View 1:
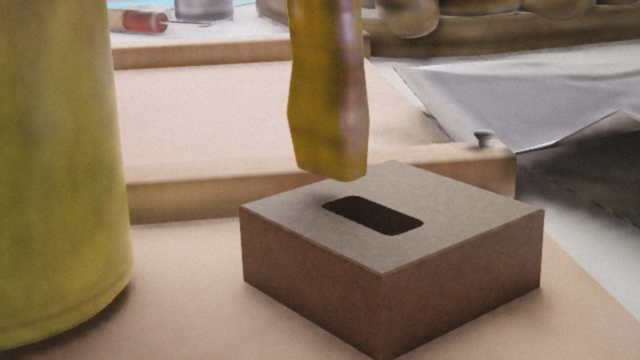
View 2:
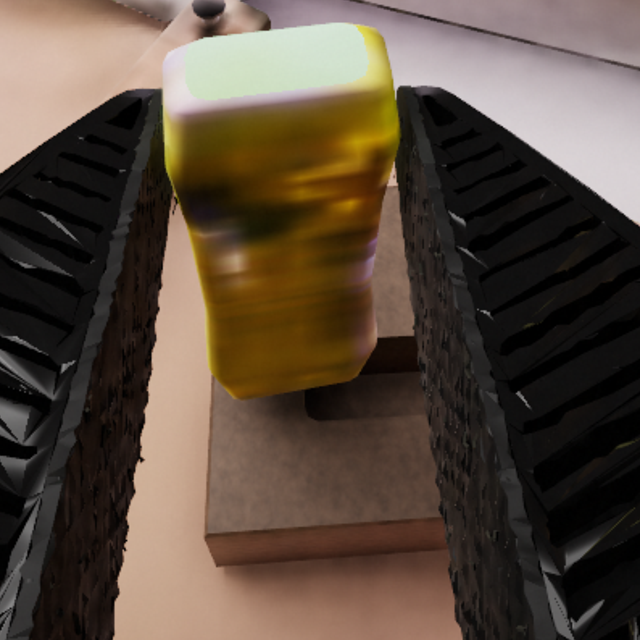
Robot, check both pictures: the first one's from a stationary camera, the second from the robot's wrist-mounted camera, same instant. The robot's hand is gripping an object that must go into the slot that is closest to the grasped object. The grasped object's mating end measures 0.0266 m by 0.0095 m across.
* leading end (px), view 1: [331, 173]
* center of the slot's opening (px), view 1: [371, 214]
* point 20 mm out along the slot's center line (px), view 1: [370, 146]
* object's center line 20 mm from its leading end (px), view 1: [325, 109]
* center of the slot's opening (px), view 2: [390, 375]
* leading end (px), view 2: [293, 366]
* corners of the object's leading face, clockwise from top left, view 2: [226, 352], [352, 329], [361, 380], [230, 404]
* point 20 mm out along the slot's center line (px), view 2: [397, 333]
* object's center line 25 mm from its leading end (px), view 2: [290, 319]
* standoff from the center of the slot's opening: 0.8 cm
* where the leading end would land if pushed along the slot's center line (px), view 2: [294, 381]
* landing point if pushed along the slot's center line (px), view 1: [332, 198]
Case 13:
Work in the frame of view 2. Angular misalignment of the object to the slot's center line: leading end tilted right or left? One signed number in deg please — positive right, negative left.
-1
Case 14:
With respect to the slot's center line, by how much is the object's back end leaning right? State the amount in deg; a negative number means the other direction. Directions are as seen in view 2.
+1
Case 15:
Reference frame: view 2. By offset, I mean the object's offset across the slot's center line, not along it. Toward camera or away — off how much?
2 mm toward the camera.
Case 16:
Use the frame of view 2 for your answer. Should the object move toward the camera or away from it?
away
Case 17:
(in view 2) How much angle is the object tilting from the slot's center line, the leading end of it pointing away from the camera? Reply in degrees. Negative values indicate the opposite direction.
+4
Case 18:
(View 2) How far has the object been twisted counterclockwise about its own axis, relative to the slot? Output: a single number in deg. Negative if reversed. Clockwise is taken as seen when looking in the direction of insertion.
+7
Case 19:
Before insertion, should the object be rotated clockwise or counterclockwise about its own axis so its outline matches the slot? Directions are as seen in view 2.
clockwise
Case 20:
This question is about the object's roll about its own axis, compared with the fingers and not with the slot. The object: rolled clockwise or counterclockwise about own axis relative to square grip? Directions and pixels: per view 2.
counterclockwise
